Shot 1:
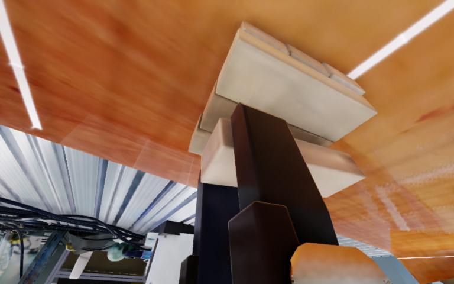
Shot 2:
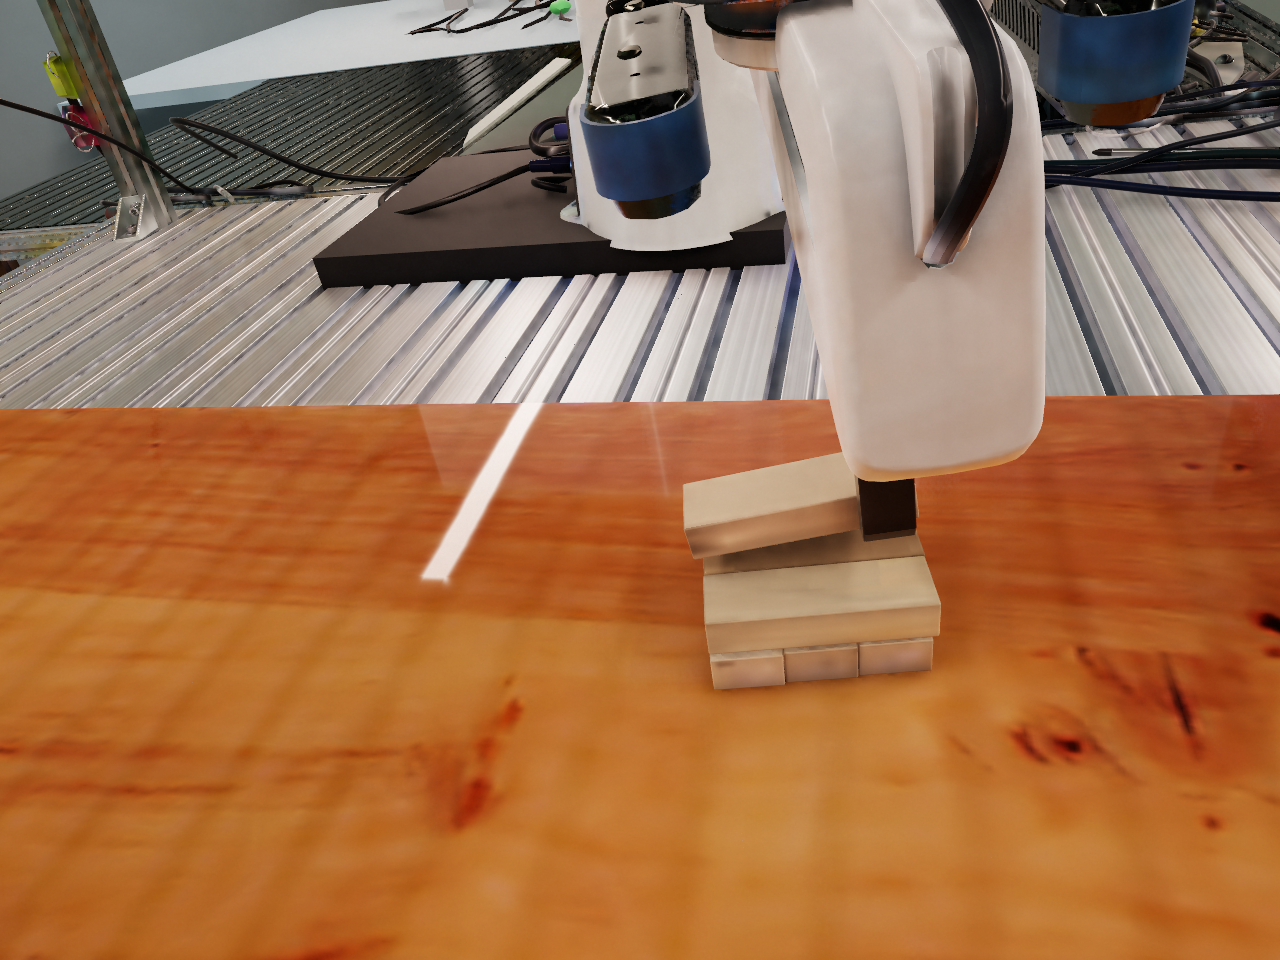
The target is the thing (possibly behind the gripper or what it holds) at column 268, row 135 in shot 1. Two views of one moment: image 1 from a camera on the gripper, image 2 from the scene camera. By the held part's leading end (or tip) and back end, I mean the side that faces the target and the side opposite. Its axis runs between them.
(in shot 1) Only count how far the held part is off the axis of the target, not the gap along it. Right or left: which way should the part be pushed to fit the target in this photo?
It should be pushed to the left.

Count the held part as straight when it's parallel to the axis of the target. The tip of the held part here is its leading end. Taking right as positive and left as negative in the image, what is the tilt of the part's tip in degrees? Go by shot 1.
-8°

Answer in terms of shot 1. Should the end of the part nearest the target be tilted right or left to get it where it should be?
right
